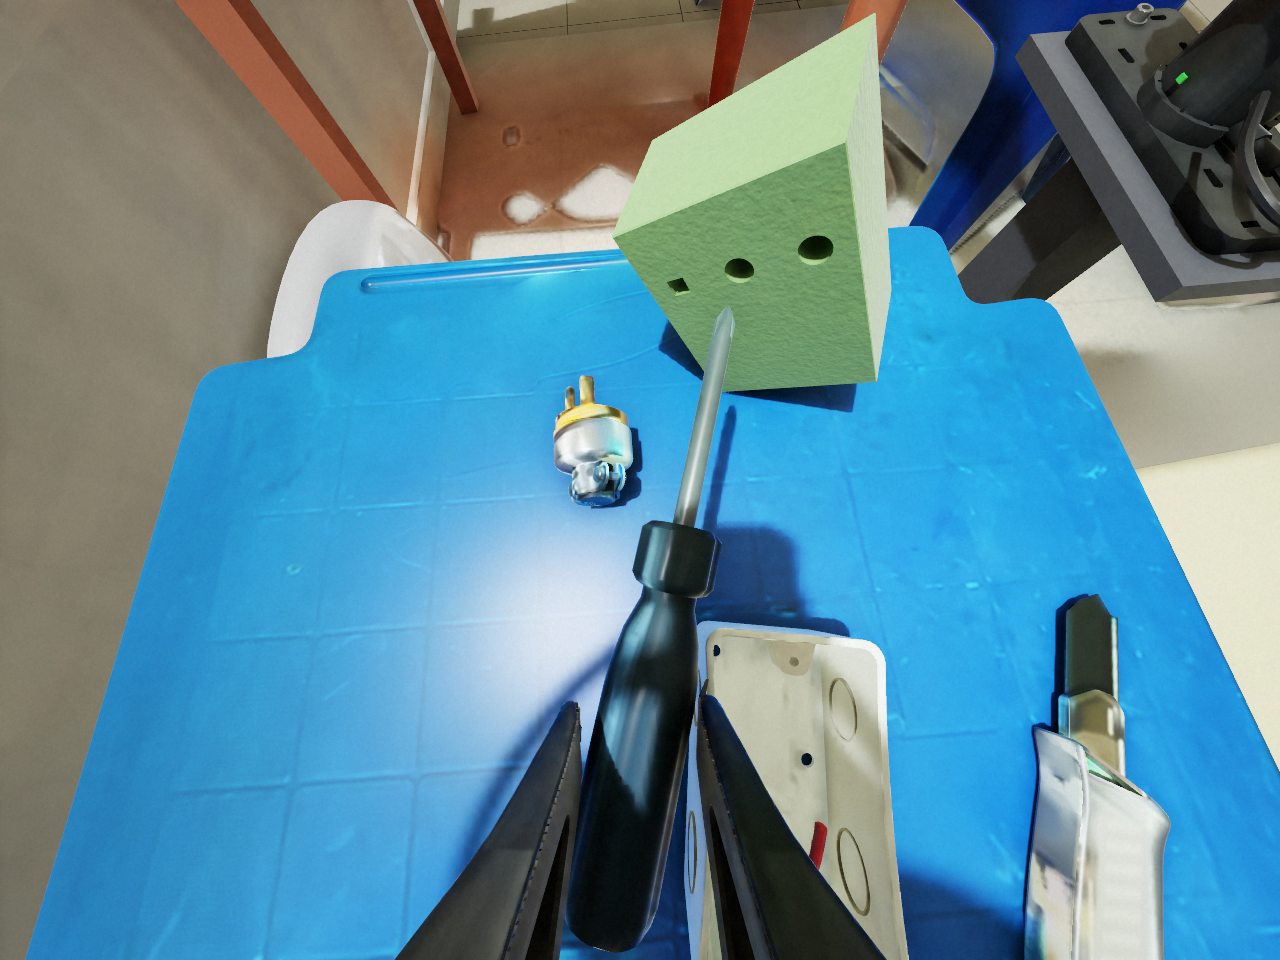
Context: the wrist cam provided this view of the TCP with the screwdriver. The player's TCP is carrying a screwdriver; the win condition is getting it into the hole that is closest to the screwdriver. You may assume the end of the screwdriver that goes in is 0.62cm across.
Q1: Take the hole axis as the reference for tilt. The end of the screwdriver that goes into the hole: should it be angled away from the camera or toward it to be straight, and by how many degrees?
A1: Away from the camera, 5.1°
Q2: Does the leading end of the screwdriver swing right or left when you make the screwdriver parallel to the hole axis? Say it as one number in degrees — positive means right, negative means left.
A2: 4.5
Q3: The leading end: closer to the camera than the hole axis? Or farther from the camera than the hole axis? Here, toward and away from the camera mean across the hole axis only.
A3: closer
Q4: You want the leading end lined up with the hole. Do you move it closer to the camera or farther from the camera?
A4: farther
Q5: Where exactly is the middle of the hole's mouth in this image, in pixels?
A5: (739, 271)
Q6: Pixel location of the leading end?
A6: (728, 307)
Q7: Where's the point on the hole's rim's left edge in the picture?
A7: (724, 267)
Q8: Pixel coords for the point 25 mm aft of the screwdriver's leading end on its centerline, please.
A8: (713, 381)
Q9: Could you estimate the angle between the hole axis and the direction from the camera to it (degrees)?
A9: 43.8
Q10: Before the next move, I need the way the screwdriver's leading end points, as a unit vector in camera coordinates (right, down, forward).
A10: [0.22, -0.96, 0.18]
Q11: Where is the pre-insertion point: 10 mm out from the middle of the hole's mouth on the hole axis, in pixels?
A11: (732, 294)
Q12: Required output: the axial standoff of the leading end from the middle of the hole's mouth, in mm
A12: 21.8
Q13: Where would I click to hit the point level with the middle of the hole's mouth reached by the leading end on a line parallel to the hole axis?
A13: (744, 253)
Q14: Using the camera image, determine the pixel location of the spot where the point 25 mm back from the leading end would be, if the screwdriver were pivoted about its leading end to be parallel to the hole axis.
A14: (707, 376)
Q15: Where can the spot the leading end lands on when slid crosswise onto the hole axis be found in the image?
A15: (723, 323)
